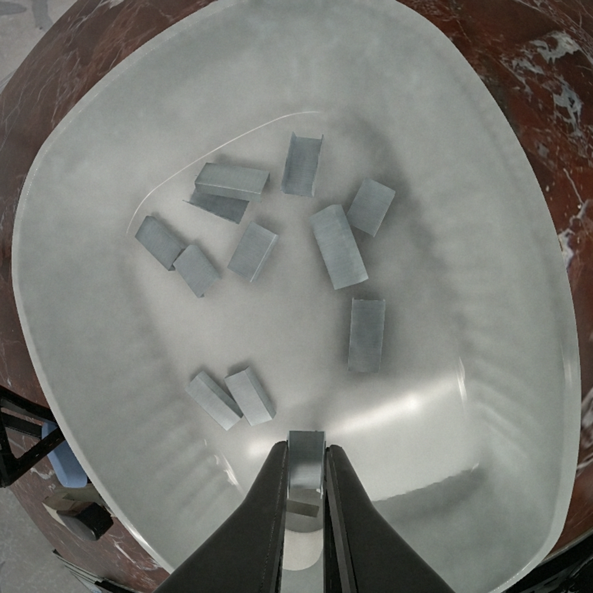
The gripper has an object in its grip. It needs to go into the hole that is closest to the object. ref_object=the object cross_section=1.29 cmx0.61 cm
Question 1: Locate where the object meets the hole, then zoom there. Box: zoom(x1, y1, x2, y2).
zoom(230, 410, 360, 540)
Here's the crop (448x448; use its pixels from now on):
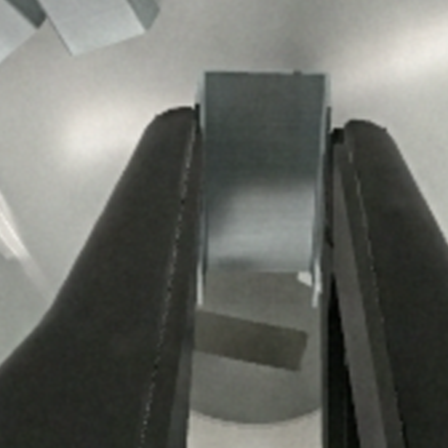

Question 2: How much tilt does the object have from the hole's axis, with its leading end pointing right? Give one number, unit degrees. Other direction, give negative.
6

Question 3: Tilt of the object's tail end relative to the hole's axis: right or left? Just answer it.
left

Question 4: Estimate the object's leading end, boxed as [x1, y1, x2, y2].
[197, 267, 316, 307]

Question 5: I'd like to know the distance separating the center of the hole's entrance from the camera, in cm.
12.5 cm

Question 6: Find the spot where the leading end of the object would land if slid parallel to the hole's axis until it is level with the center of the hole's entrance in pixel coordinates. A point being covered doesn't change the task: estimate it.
[249, 328]

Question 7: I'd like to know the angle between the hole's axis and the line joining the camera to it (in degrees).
41 deg

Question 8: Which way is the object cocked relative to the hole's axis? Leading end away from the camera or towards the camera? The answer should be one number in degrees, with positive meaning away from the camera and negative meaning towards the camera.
1

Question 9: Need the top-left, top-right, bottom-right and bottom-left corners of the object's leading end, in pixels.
[201, 267], [315, 270], [316, 307], [197, 304]

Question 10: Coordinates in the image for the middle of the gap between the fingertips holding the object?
[261, 159]

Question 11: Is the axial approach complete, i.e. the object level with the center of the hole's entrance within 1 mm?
no

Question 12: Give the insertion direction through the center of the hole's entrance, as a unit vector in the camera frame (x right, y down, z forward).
[-0.11, 0.98, 0.14]

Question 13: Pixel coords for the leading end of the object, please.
[257, 287]

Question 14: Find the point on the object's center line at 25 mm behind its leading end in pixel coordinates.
[263, 121]

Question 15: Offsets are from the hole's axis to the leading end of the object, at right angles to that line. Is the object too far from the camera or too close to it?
Too far from the camera, by 2.1 mm.

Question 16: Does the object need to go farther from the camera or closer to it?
Closer to the camera, by 2.1 mm.

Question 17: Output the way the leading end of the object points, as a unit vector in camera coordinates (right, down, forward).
[-0.01, 0.99, 0.15]

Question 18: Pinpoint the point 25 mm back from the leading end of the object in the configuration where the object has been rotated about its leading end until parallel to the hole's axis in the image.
[290, 122]

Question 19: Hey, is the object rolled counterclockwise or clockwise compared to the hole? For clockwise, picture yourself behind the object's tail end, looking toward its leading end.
counterclockwise
